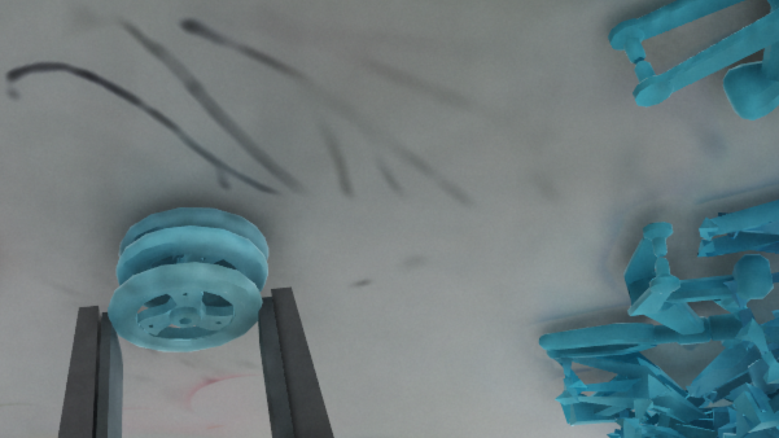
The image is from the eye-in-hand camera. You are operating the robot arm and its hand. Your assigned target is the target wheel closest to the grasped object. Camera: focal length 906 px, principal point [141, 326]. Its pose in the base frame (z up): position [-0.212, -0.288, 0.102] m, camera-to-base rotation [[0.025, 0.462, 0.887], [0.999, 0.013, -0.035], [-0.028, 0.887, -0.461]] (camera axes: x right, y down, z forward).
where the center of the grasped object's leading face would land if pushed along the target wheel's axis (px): [184, 285]
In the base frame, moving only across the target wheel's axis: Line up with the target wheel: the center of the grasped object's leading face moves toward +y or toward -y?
+y
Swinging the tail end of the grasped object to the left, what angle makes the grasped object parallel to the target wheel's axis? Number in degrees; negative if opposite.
4
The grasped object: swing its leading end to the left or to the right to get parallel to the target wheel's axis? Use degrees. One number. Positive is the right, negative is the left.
4
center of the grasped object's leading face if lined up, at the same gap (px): [191, 297]
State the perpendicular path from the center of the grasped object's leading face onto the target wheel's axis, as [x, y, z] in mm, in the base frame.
[-0.7, 1.5, 0.0]
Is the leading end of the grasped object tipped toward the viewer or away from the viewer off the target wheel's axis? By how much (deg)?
1° away
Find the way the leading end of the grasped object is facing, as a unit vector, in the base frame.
[0.03, -0.07, -1.00]
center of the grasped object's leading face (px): [184, 299]
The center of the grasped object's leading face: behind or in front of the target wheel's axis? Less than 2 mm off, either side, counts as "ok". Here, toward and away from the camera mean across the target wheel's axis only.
ok
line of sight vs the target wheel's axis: 60°
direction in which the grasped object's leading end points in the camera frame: [-0.04, -0.87, 0.49]
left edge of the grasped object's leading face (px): [108, 303]
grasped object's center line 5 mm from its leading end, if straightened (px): [183, 321]
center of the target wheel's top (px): [191, 284]
